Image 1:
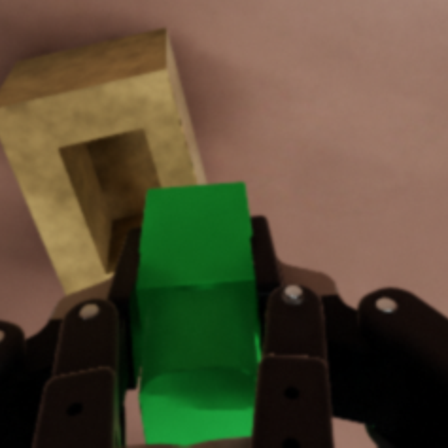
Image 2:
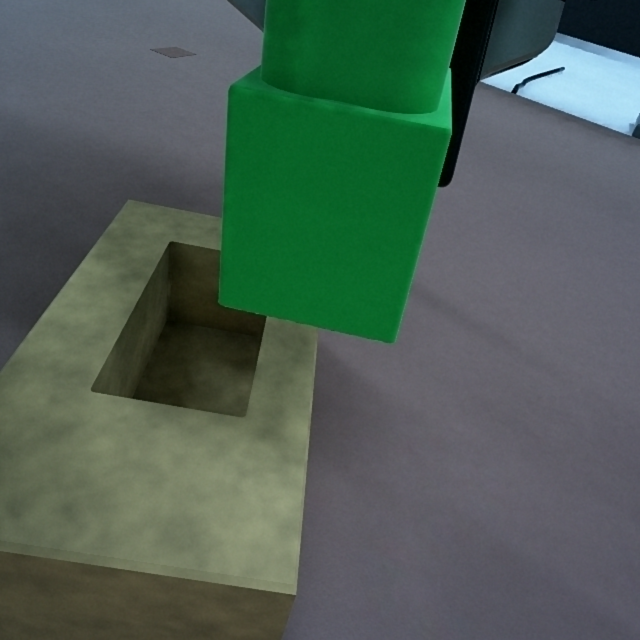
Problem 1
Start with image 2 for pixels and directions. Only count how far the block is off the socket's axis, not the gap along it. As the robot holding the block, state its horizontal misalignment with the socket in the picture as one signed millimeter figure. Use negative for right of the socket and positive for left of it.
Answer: -27.9 mm
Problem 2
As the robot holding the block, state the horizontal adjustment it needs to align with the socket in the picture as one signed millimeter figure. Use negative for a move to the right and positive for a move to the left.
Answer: +27.9 mm
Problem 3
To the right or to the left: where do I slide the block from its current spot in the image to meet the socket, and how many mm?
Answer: To the left, 27.9 mm
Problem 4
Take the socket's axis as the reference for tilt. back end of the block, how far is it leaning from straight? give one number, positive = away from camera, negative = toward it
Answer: +2°
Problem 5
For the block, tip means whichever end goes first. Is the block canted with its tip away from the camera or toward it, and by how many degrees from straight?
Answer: Tip toward the camera, 2°
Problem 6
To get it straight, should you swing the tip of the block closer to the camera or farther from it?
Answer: farther
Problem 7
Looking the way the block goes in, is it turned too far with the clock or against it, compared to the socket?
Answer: With it
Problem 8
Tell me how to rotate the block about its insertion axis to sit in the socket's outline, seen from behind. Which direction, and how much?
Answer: Counterclockwise, 8 degrees
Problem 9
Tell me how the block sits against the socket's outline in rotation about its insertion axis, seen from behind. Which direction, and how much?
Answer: Clockwise, 8 degrees
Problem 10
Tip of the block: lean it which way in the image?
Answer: Left
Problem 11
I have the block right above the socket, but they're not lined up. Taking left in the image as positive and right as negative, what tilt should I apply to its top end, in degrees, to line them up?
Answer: -3°
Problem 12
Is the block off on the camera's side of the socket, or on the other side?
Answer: the camera's side
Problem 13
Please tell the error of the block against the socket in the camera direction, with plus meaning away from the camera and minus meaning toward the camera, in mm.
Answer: -6.7 mm
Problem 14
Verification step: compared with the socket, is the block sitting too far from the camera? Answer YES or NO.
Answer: NO
